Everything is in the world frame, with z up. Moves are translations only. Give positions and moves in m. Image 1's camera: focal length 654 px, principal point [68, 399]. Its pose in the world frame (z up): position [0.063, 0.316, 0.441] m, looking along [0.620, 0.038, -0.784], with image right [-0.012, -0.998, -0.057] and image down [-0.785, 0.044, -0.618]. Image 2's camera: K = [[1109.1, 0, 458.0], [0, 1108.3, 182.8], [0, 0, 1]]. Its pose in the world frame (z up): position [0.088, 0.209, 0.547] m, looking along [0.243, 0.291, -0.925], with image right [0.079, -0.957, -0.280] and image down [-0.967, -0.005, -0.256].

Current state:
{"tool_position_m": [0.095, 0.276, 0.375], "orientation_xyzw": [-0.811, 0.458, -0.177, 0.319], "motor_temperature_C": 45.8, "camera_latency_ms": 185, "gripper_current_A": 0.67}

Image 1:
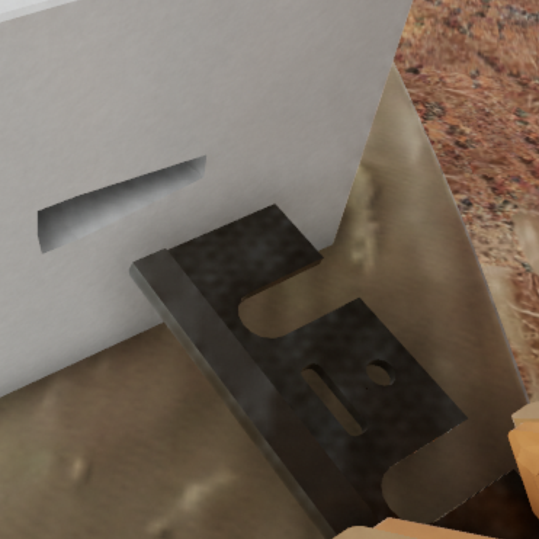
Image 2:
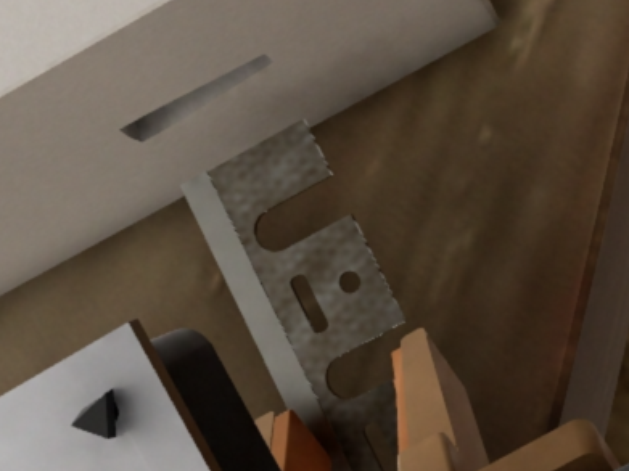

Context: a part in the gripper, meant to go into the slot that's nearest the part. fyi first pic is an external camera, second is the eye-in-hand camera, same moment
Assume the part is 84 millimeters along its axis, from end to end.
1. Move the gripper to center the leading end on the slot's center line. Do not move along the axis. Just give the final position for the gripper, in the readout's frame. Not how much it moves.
[0.093, 0.280, 0.375]
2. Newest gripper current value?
0.67 A
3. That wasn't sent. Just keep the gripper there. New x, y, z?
[0.095, 0.276, 0.375]
